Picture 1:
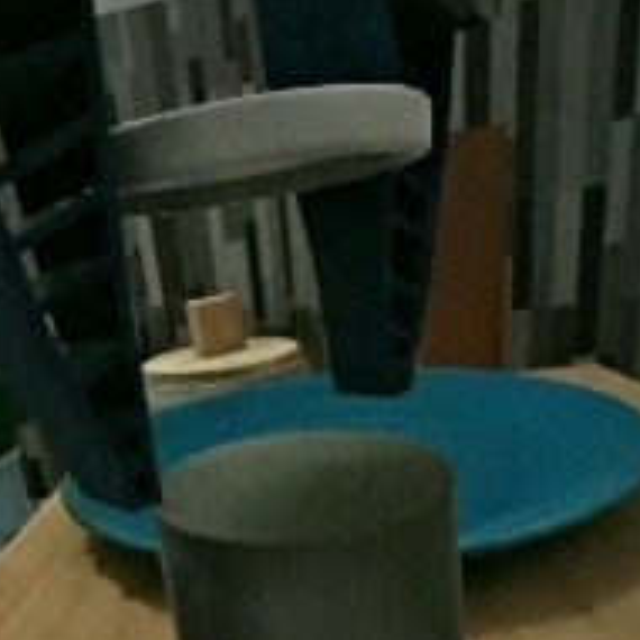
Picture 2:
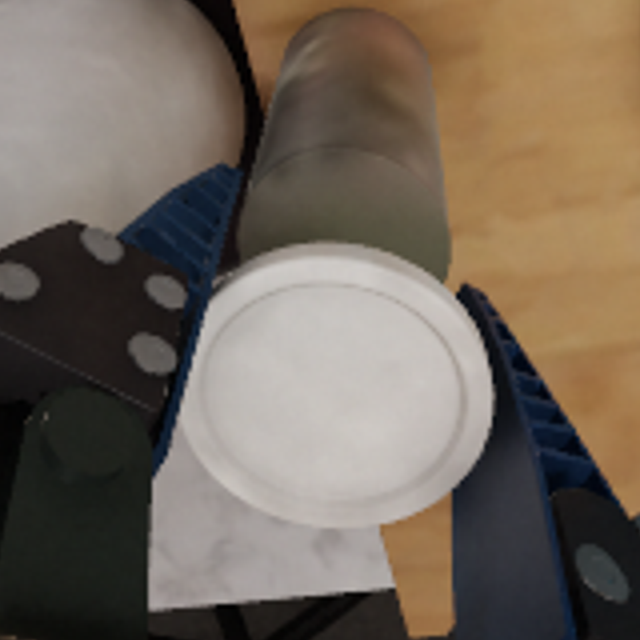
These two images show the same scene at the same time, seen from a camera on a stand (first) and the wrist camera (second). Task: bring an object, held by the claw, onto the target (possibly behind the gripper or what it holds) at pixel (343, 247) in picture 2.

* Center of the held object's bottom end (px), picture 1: [236, 190]
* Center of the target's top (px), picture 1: [295, 474]
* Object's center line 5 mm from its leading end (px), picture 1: [230, 142]
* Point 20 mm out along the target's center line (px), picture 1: [279, 319]
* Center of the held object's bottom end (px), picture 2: [333, 374]
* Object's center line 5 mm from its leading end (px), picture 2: [331, 401]
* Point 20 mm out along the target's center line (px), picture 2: [336, 323]
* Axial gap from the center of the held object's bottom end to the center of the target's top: 35.0 mm
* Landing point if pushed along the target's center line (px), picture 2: [346, 230]
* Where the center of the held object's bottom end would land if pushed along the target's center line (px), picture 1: [269, 472]

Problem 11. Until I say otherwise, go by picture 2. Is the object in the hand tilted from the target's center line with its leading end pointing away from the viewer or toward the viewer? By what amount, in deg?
Away, 0.1°

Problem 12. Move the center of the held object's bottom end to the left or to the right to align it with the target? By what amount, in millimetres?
Left, 0.2 mm

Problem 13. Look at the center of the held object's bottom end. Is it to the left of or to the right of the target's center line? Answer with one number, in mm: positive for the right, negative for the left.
+0.2

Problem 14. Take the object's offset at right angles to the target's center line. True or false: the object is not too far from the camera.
True

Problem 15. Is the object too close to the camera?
Yes.

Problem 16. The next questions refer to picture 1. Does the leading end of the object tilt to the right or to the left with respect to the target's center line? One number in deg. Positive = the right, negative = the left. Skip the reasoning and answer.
-0.1
